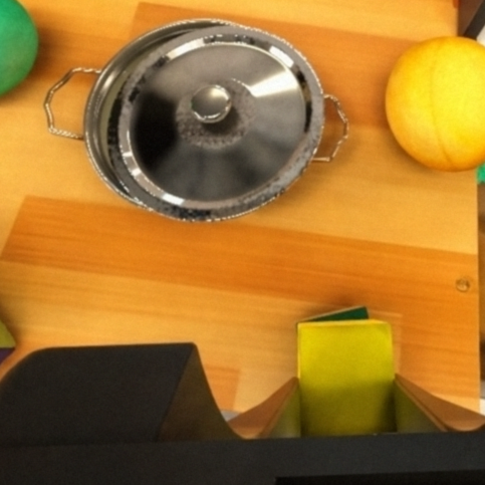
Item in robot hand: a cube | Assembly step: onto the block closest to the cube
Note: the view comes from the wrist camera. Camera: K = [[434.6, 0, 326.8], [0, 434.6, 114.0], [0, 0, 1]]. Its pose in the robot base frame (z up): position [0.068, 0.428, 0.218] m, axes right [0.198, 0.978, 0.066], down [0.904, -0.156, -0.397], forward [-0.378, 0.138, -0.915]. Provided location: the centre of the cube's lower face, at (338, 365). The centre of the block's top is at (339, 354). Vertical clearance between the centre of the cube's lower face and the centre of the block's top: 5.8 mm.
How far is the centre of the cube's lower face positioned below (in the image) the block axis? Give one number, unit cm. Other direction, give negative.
0.29

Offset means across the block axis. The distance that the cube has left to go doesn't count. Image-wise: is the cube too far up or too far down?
Too far down
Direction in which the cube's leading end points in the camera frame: [-0.08, 0.39, 0.92]
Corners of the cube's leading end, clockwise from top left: (297, 323), (374, 319), (381, 410), (298, 415)

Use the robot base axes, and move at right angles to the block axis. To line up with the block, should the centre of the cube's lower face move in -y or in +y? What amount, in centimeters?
+y, 0.14 cm
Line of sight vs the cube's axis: 9 degrees
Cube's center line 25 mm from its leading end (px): (346, 376)

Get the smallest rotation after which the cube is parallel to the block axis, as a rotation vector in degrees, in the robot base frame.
[1, -1, 0]

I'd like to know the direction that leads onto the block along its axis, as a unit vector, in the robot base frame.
[0.00, 0.00, -1.00]
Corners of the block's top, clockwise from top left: (295, 321), (367, 305), (385, 389), (308, 408)

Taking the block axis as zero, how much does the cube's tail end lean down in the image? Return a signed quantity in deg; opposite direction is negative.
0

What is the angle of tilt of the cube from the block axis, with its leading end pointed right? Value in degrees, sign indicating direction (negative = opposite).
-1

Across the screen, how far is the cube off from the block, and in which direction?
0.9 mm to the left

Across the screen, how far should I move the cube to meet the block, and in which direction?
0.9 mm to the right
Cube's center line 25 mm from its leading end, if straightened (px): (345, 376)
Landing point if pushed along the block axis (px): (337, 363)
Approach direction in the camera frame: [-0.07, 0.40, 0.92]

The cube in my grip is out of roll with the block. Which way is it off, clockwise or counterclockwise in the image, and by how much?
Clockwise, by 9°.

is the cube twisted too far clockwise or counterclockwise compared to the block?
clockwise
